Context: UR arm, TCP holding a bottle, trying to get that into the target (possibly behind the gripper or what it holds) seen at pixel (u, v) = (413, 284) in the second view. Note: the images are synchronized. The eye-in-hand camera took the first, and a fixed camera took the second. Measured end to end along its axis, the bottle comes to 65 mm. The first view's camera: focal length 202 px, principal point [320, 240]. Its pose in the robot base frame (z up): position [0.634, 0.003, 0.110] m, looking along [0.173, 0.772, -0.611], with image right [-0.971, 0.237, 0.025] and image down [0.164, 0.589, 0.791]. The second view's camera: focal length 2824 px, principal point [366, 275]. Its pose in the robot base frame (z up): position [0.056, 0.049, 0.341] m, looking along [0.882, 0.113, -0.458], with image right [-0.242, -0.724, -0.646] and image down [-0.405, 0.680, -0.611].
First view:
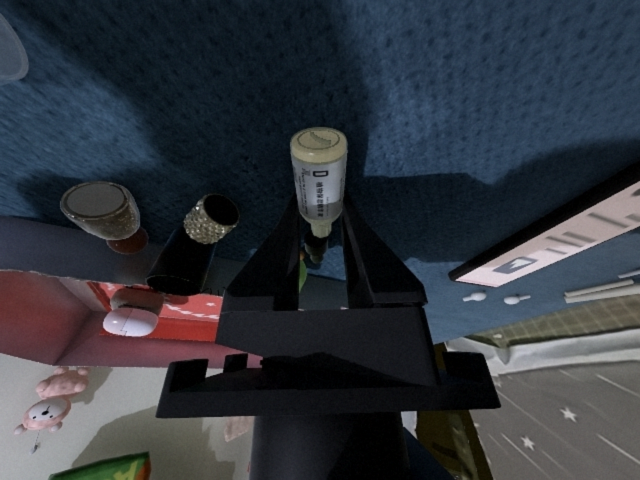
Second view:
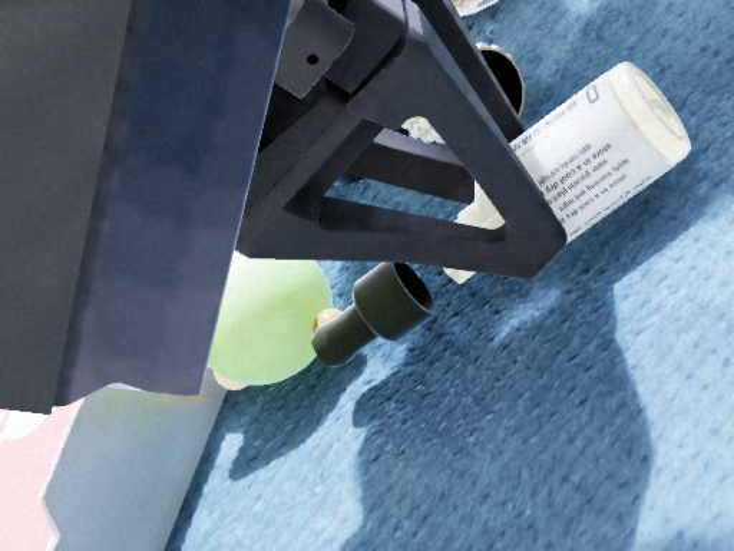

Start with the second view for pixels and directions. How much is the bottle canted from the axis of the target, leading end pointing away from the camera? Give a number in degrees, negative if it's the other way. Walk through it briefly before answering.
Leading end at [446, 261]
50 mm back along its center line: [609, 141]
If it were straight, that would be at [608, 139]
The difference has a component of 0.0 px nearer to the camera
At about 0.82 px/mm, that's 0.0 / 0.82 = 0.0 mm
Its tail end leans asin(0.0 / 50) = 0° that way
Answer: 0
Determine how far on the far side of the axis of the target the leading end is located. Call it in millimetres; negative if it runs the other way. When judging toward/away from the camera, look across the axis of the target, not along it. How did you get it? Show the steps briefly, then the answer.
The second view: leading end at [446, 261], target at [413, 284]
The first view: leading end at [321, 230], target at [315, 238]
Let g be the gap along the axis, d the offset away from the second view's camera, and s the offset downward in the second view
s ≈ 0.1 mm
In the second view it looks 9.7 mm out along the axis: 0.96 g + 0.28 d = 9.7
In the first view it looks 4.3 mm across the axis (right is positive): -0.85 d + 0.53 s = 4.3
Solving: g = 11.6 mm, d = -5.0 mm
Answer: -5.0
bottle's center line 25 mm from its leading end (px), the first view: [320, 203]
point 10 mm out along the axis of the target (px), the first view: [315, 229]
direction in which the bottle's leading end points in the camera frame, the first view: [0.03, 0.63, 0.78]
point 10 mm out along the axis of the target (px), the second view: [445, 261]
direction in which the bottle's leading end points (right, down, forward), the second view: [-0.77, 0.57, 0.29]
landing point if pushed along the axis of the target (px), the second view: [409, 288]
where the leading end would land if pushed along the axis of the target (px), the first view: [321, 240]
